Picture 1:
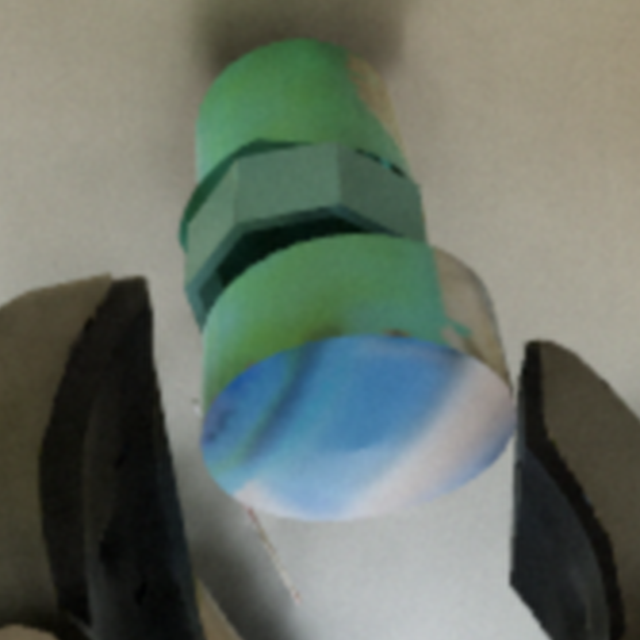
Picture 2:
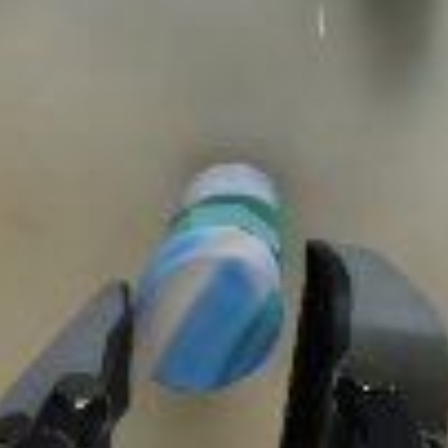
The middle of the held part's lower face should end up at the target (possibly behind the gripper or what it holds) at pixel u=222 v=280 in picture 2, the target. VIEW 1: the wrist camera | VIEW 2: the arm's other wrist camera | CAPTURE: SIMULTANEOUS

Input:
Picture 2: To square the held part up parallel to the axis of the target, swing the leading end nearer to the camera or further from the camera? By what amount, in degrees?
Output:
2.9 degrees nearer

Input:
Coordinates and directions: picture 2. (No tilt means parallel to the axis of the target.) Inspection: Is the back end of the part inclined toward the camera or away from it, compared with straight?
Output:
The back end is inclined 2.9° toward the camera.

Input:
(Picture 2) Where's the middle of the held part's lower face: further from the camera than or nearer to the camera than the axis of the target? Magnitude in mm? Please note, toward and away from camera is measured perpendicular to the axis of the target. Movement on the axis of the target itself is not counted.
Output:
1 mm nearer

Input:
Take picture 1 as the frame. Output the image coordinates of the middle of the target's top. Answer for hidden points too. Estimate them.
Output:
(313, 307)

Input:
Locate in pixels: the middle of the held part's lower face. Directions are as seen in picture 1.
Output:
(346, 341)

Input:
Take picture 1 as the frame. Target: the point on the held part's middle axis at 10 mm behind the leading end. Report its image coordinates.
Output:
(348, 416)

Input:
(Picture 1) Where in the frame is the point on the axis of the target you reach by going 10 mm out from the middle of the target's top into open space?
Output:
(315, 374)

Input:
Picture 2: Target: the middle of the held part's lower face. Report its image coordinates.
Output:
(207, 291)

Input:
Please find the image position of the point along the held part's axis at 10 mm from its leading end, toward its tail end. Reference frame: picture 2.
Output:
(208, 315)

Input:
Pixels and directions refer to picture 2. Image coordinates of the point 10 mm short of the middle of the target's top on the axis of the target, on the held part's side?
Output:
(223, 305)

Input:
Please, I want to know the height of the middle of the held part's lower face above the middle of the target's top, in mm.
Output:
5

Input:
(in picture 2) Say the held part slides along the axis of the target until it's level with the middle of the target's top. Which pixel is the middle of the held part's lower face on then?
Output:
(207, 279)

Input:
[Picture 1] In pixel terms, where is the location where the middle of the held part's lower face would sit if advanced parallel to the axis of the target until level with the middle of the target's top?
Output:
(343, 306)
